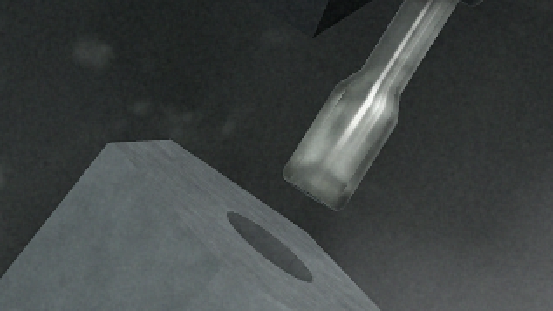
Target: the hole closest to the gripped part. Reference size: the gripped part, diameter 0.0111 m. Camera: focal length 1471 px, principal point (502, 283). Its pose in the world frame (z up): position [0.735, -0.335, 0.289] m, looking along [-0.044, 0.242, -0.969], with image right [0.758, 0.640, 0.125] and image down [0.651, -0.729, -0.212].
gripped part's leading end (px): (309, 195)
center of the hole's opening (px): (270, 246)
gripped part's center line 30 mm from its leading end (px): (410, 34)
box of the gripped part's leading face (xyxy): [278, 176, 339, 214]
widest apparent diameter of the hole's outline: 110 px
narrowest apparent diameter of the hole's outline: 22 px
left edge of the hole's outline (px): (227, 212)
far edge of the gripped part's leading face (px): (309, 197)
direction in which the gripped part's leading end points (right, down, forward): [-0.52, 0.85, -0.06]
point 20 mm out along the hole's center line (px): (350, 149)
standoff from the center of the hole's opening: 10.3 mm
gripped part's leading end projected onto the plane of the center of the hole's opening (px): (268, 245)
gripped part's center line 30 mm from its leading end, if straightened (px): (431, 46)

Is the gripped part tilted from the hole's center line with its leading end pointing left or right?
right

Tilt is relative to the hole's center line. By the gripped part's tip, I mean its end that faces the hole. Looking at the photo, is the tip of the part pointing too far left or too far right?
It's pointing too far right.

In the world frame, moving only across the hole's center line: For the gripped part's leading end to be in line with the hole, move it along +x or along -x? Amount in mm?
+x, 0.3 mm

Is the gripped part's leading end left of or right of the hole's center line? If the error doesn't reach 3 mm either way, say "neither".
neither

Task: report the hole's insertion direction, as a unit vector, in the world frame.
[0.00, -0.93, -0.36]

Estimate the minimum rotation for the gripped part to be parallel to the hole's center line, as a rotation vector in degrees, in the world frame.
[10, 3, -9]

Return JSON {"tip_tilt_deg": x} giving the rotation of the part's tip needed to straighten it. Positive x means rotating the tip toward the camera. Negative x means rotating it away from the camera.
{"tip_tilt_deg": -11.8}
